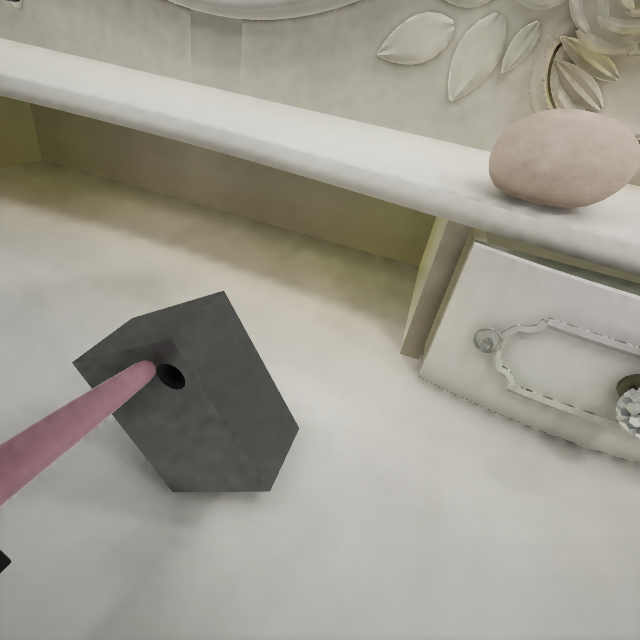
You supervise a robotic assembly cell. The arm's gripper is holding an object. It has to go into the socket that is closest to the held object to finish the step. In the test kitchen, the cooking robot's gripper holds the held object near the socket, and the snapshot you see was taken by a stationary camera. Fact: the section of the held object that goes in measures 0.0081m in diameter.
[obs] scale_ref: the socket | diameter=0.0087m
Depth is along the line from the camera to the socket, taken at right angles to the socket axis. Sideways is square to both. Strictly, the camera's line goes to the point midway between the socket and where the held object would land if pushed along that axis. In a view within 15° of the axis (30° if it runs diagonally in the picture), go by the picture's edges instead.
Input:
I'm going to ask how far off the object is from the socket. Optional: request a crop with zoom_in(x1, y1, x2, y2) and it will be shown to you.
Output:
zoom_in(20, 310, 200, 490)
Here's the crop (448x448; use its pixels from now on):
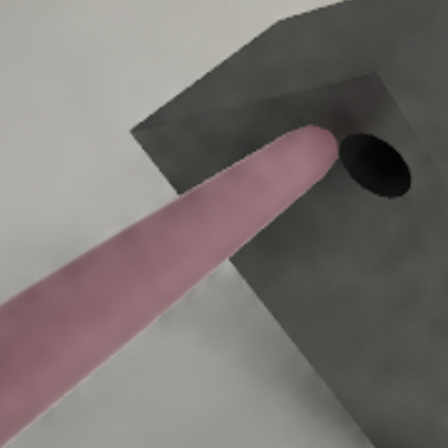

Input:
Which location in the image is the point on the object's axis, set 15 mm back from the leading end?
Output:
(204,227)

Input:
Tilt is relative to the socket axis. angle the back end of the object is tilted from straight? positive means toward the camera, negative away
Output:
-8°

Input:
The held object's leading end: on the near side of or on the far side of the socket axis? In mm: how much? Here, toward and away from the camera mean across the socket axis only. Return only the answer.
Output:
0 mm

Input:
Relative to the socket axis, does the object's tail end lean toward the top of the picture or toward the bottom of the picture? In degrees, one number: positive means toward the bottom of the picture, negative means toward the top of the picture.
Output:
-7

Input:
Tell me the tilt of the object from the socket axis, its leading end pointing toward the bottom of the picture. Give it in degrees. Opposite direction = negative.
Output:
7

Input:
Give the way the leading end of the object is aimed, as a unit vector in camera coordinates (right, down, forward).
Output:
[0.47, -0.47, 0.75]

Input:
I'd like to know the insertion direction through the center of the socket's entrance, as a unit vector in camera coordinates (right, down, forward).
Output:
[0.30, -0.50, 0.81]

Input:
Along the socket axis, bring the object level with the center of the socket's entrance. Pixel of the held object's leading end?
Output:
(336,131)

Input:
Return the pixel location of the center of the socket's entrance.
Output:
(375,166)

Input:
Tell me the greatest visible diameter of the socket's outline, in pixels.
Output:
82 px

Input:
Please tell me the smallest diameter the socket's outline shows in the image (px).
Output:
50 px

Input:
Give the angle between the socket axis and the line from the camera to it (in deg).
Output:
54°

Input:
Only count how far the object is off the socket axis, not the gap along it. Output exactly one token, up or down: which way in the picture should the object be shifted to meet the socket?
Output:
down

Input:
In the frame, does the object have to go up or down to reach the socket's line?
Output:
It has to go down in the frame.
